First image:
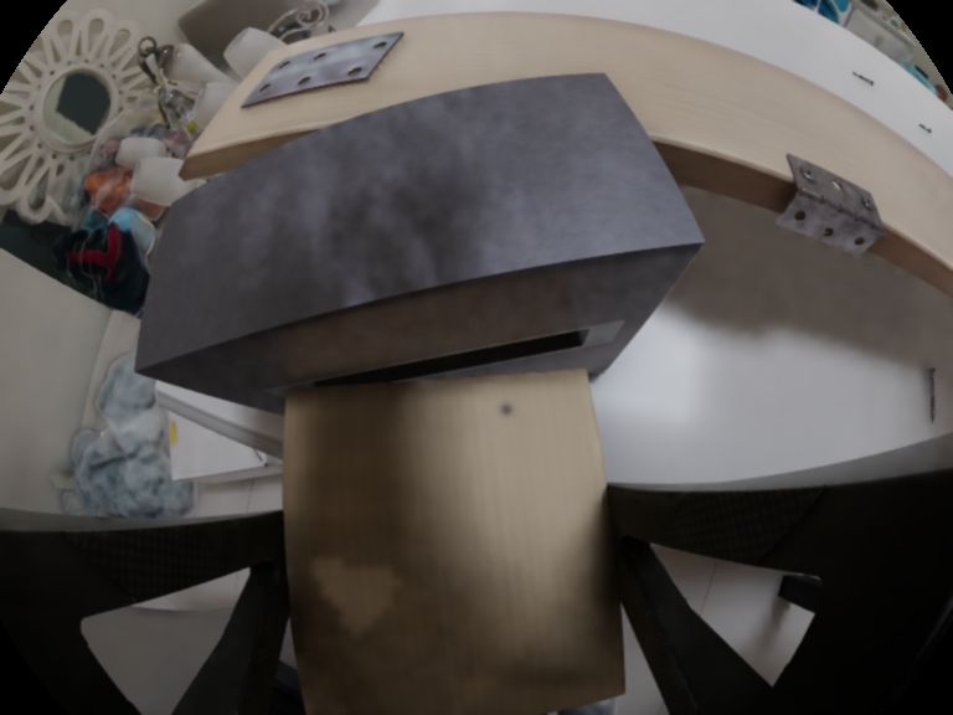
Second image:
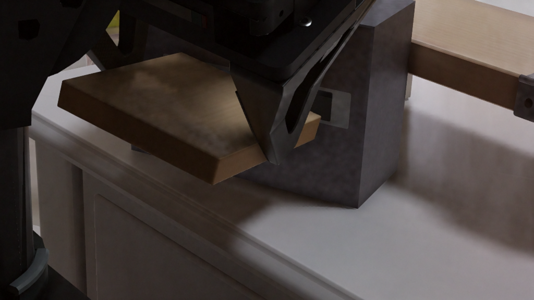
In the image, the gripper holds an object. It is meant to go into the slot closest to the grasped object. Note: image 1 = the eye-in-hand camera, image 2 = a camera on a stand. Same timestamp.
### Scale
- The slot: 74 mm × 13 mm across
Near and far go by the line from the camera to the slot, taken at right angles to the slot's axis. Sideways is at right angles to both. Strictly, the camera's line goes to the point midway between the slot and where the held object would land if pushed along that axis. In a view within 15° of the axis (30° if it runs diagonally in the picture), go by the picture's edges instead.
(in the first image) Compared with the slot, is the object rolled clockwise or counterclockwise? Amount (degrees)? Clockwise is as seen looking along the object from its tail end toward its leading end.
Clockwise, 11°
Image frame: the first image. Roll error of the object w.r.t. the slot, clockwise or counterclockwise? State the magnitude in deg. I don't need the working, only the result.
Clockwise, 11°
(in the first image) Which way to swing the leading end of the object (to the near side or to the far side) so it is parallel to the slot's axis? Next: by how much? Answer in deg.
Near side, 6°
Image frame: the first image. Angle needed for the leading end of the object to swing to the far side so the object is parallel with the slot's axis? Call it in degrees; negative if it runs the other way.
-6
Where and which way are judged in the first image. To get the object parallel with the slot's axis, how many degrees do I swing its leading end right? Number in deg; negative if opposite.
-4
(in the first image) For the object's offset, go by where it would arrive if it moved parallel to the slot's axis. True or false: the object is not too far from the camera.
False
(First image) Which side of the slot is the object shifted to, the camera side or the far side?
The far side, 1 mm.
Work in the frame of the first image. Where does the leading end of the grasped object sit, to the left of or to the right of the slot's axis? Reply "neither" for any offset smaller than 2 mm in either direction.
neither
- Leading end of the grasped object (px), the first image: [435, 386]
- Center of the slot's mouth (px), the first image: [434, 366]
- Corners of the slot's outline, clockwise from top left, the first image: [289, 386], [590, 328], [582, 345], [315, 395]
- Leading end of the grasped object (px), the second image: [246, 94]
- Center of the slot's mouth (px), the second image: [252, 89]
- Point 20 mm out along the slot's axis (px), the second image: [230, 103]
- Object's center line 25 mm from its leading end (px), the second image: [215, 104]
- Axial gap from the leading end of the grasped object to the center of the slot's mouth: 5 mm
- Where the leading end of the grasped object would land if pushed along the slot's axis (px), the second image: [251, 91]
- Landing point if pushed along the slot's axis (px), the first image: [432, 367]
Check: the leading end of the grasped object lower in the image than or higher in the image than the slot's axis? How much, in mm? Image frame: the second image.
0 mm
